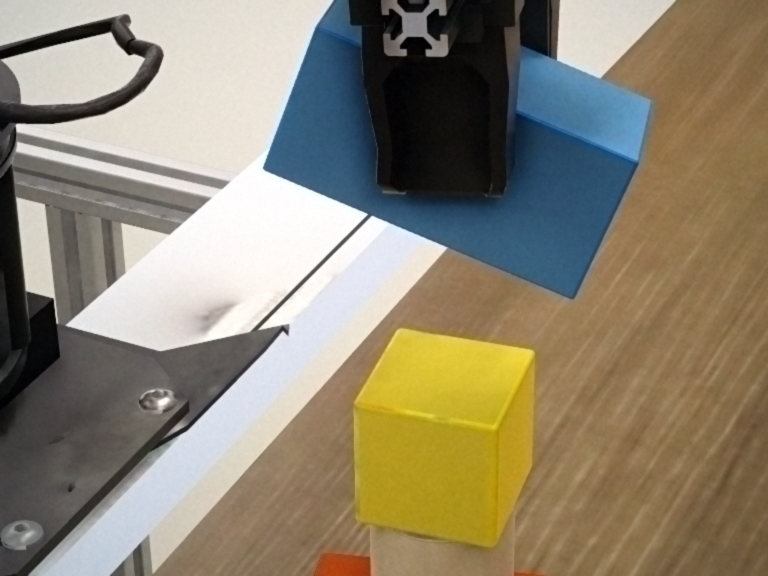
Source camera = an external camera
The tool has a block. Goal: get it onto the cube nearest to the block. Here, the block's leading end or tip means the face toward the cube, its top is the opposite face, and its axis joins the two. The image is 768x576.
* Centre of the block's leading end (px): [432, 202]
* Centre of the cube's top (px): [446, 375]
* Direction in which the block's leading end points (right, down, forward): [-0.34, 0.81, 0.48]
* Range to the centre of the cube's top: 41.1 cm
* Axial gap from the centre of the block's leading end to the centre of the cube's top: 39 mm
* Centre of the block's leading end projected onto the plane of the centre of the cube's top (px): [432, 377]
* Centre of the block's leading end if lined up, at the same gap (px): [446, 201]
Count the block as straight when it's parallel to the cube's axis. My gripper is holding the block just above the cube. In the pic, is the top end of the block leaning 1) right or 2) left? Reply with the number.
1
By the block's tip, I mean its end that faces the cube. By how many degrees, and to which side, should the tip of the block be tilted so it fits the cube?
20° to the right
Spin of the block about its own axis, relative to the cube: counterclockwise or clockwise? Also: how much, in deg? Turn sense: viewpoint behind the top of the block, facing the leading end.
5° counterclockwise
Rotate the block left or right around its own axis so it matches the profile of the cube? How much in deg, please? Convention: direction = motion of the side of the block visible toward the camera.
5° left
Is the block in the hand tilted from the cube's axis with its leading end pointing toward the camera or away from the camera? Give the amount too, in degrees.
1° toward
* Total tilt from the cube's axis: 20°
